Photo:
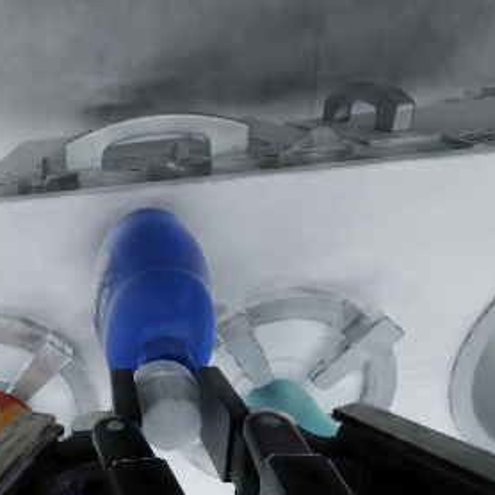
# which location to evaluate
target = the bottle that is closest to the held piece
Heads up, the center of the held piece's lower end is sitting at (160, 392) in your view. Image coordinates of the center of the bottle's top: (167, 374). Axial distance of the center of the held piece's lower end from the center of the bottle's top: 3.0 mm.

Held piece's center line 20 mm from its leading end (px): (169, 420)
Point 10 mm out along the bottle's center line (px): (171, 389)
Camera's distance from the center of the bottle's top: 18.1 cm
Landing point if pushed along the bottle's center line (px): (159, 387)
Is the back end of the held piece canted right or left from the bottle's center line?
Right
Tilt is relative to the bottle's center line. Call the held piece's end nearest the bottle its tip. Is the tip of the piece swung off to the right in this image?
No.
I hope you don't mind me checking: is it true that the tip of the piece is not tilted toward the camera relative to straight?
Yes
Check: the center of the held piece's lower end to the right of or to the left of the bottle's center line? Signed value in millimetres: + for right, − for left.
-4
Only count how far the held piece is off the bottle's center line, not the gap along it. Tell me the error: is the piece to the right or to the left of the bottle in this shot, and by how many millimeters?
To the left, 4 millimeters
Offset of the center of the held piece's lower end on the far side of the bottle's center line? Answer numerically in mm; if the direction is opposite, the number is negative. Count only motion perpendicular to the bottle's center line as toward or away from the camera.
+5
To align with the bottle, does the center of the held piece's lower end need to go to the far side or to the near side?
Near side
